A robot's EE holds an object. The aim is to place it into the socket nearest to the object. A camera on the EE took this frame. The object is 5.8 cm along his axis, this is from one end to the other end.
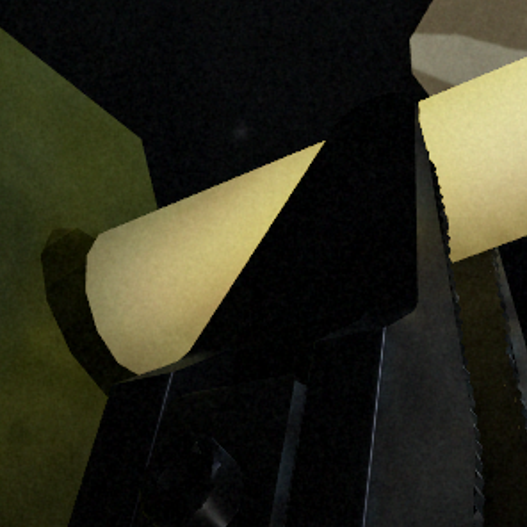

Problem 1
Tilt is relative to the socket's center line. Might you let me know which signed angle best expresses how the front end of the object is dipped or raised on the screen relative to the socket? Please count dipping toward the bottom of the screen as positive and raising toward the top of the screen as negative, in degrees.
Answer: -9°

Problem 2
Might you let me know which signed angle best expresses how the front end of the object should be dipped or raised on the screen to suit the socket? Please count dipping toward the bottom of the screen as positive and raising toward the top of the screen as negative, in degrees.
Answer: +9°

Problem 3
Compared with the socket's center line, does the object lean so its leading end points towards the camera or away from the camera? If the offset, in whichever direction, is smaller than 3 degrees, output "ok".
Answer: Away

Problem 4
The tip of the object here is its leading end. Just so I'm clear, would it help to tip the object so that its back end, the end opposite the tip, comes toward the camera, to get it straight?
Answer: No
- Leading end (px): [129, 301]
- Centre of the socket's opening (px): [107, 316]
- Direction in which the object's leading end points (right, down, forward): [-0.87, 0.41, 0.29]
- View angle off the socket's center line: 65 degrees
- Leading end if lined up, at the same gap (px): [131, 301]
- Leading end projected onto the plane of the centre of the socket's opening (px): [105, 316]
